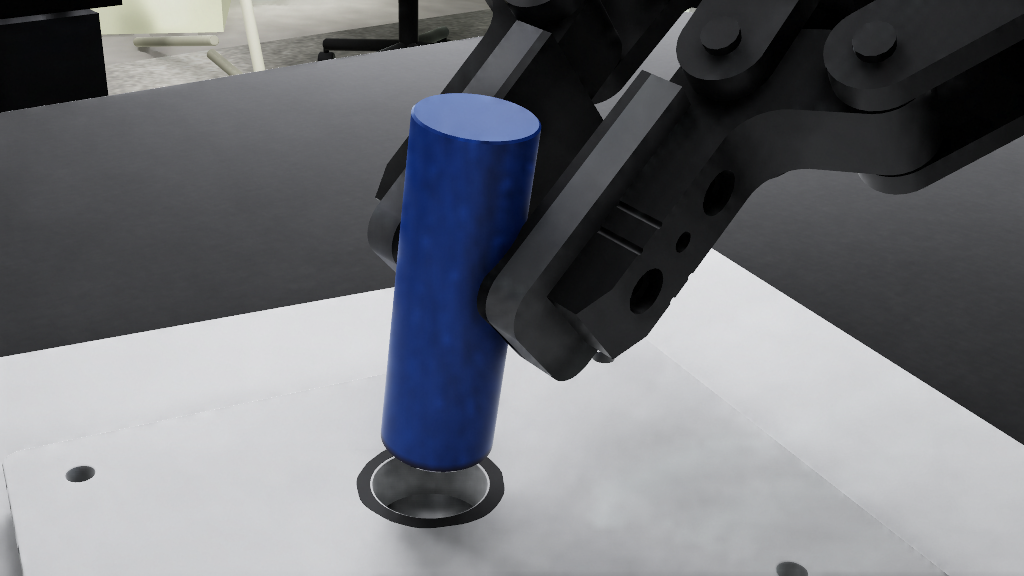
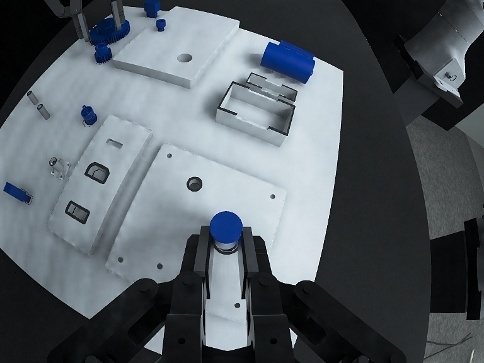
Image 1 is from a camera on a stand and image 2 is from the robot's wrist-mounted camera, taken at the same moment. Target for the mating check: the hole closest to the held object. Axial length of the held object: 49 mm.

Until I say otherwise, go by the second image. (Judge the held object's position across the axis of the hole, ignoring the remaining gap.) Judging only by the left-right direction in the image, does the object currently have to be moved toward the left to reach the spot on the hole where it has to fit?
No
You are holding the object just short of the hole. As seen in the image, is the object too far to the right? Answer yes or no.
No
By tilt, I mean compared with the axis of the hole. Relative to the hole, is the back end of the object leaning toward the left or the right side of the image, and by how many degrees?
Toward the left side, 6.5 degrees
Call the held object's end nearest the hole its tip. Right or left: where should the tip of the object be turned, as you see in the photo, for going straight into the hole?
left
